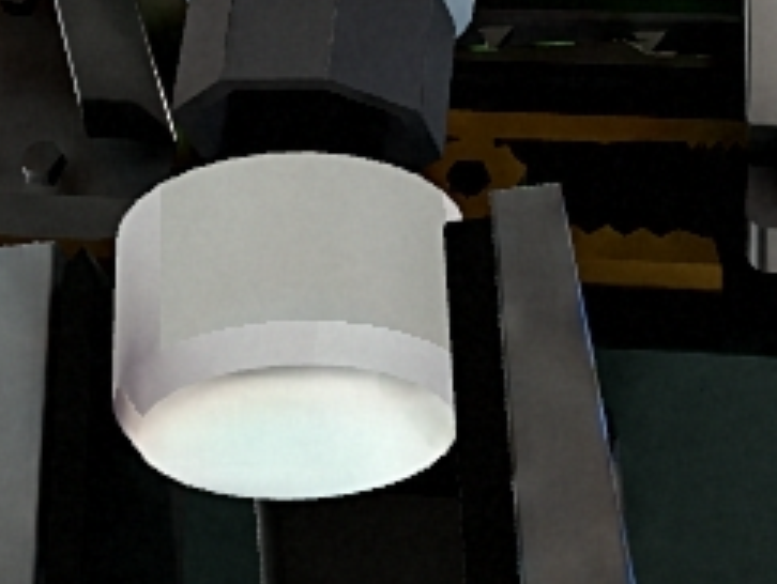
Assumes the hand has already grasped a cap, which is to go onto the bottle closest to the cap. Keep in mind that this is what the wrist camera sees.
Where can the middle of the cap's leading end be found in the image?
(291, 242)
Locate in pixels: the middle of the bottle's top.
(306, 135)
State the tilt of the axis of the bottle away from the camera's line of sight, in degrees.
66°
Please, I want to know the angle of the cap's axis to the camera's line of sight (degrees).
61°
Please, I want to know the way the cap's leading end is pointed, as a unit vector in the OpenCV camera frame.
[-0.04, -0.79, 0.61]
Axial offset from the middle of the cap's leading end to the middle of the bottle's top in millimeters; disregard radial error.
5 mm
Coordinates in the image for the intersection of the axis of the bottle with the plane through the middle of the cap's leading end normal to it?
(295, 213)
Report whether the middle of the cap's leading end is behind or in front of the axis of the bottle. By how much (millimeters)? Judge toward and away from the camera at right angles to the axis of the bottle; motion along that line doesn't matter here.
Behind, 5 mm
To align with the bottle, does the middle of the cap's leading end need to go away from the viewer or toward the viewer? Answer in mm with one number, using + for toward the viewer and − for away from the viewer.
5
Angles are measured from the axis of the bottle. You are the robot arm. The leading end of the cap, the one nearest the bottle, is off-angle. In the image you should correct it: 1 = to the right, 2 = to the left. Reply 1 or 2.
1
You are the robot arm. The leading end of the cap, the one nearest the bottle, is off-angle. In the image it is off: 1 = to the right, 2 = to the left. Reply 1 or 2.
2
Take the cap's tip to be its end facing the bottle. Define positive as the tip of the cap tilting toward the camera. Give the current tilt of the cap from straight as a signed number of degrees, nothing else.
-8
